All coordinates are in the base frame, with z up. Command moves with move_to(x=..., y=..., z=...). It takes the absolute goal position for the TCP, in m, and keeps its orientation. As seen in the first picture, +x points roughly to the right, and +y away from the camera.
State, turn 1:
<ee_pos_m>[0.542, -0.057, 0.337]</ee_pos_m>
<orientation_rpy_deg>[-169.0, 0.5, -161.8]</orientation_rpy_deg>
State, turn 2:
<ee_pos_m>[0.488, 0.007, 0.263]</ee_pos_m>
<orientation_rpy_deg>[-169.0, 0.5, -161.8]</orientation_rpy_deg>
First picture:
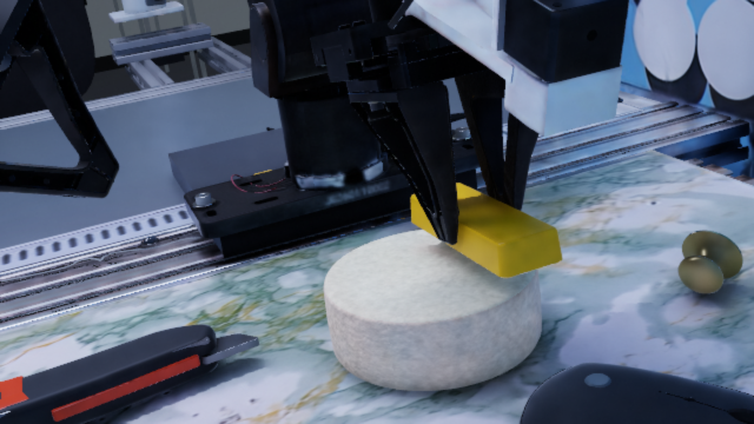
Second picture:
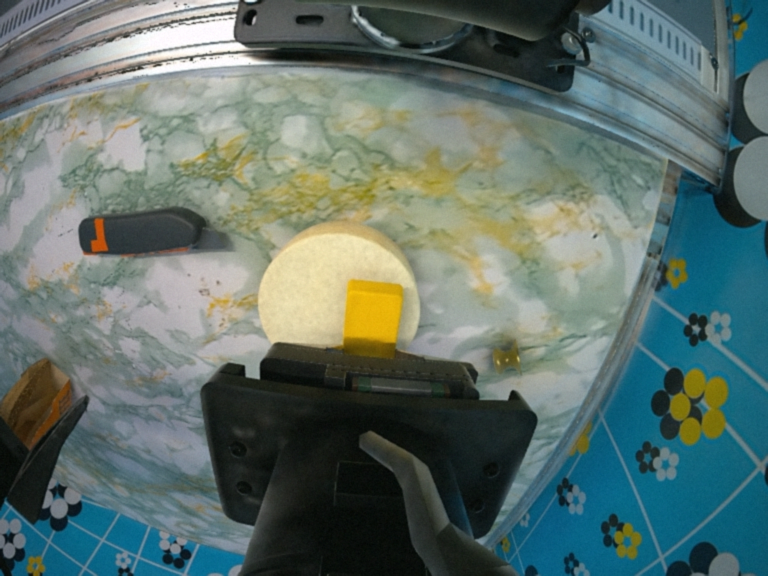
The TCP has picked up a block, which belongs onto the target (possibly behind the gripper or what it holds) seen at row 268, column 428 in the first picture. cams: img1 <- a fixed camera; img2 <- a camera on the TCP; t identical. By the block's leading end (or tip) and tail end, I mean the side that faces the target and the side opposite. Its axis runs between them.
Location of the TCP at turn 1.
[0.542, -0.057, 0.337]
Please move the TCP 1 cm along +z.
move_to(x=0.488, y=0.007, z=0.273)
